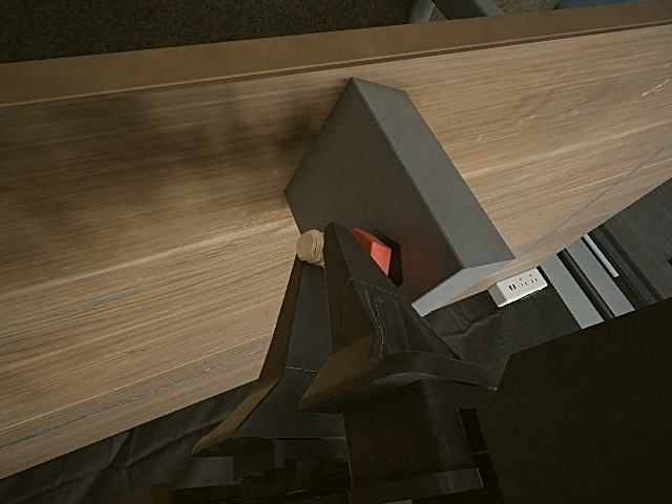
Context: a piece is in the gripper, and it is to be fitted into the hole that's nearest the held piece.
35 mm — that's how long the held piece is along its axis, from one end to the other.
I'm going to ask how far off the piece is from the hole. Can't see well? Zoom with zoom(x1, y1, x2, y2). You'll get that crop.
zoom(240, 180, 430, 370)
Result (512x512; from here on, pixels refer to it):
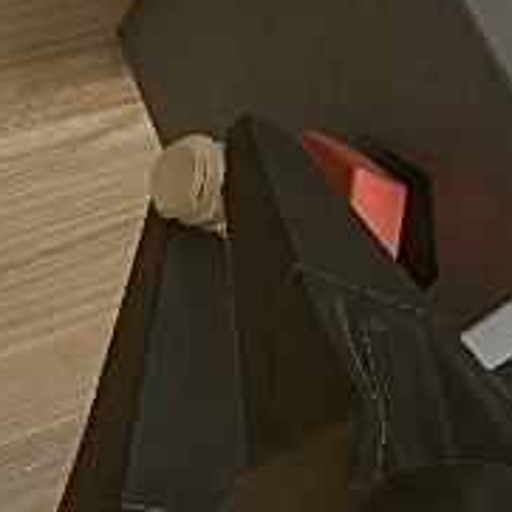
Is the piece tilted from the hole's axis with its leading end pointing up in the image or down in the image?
down
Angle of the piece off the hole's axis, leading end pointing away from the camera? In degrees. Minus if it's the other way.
8
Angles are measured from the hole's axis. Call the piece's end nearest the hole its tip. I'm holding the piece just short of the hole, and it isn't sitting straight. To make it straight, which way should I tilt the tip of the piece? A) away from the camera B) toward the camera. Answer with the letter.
B
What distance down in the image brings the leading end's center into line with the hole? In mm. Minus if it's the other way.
0
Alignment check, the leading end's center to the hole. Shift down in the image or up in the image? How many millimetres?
0 mm
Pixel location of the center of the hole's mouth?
(372, 228)
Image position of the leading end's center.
(342, 231)
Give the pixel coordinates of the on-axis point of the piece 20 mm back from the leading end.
(253, 200)
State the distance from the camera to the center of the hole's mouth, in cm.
16.2 cm
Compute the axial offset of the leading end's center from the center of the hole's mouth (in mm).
6
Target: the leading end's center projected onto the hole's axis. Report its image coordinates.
(343, 232)
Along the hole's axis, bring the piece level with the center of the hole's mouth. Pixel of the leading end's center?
(371, 227)
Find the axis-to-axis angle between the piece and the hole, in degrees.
20
